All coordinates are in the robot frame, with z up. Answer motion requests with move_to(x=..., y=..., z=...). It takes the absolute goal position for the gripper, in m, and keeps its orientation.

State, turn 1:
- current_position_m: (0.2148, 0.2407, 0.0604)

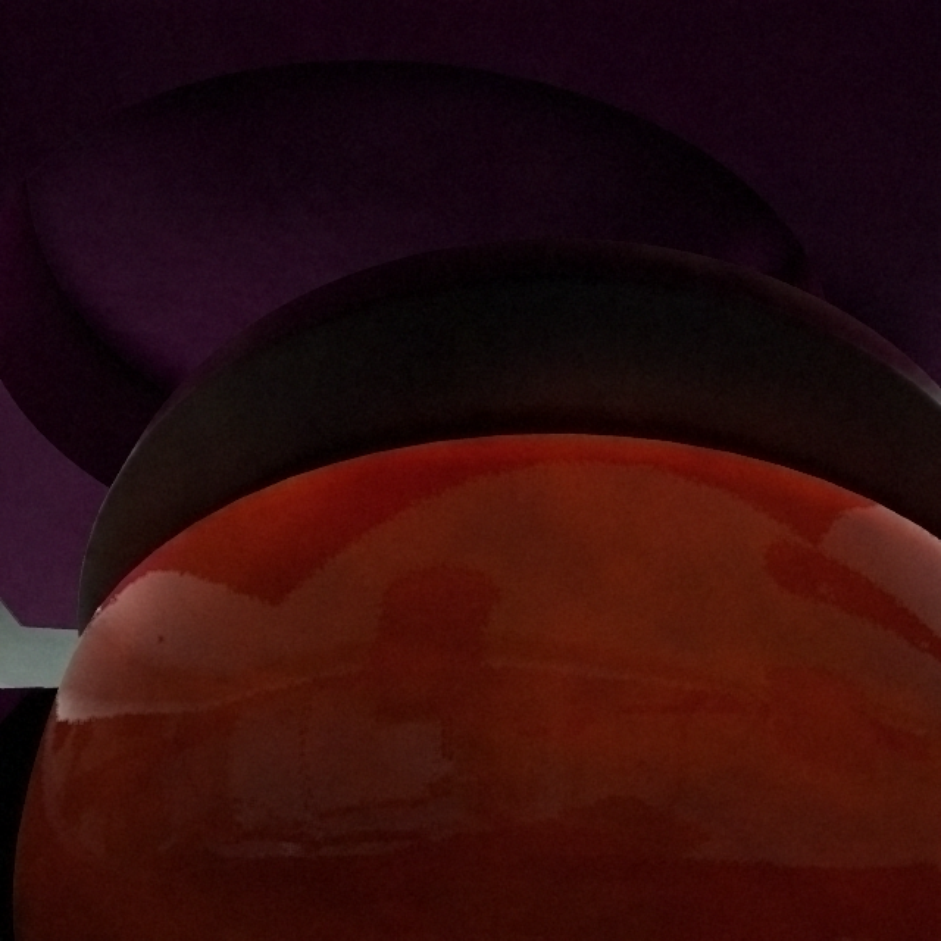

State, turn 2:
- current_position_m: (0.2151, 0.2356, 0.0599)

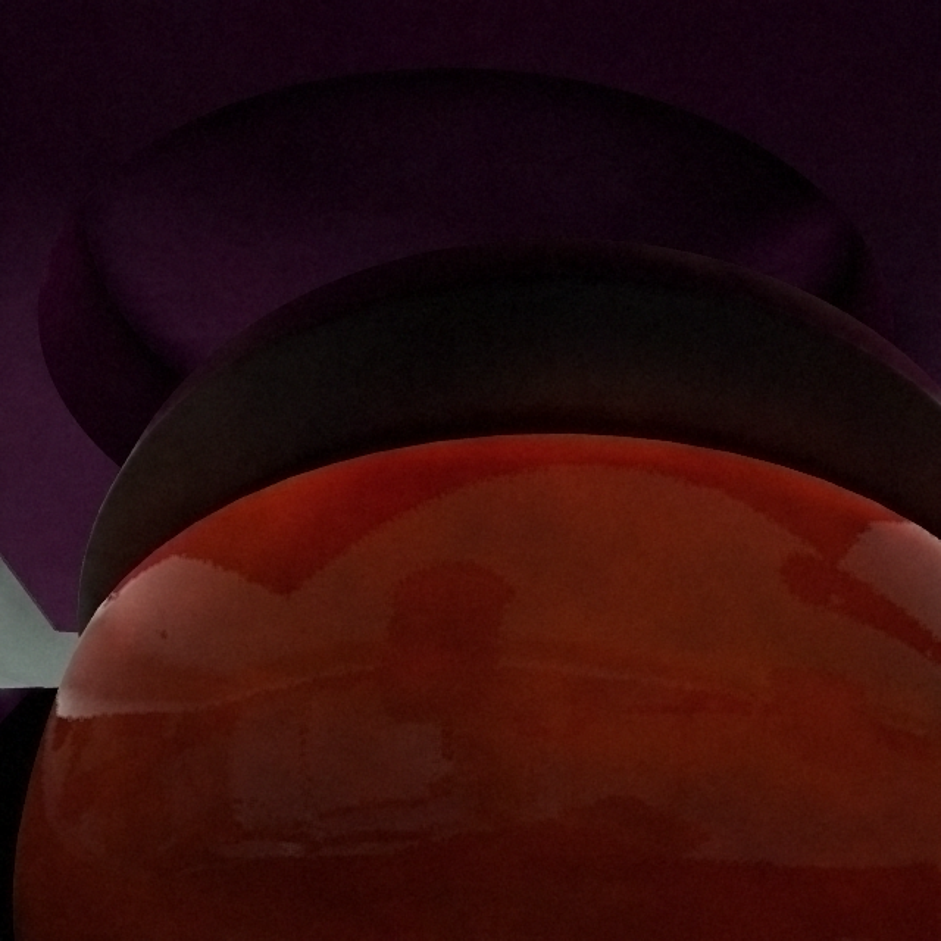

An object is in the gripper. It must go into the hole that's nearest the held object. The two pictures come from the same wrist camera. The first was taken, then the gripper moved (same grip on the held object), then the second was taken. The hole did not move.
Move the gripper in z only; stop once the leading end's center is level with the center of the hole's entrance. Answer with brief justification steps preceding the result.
Now at (0.2151, 0.2356, 0.0599)
Move by (0.0000, 0.0000, -0.0231)
x: 0.2151 + 0.0000 = 0.2151
y: 0.2356 + 0.0000 = 0.2356
z: 0.0599 - 0.0231 = 0.0368
Answer: move_to(x=0.2151, y=0.2356, z=0.0368)
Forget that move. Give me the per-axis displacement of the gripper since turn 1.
(0.0003, -0.0051, -0.0005)
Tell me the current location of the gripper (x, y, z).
(0.2151, 0.2356, 0.0599)
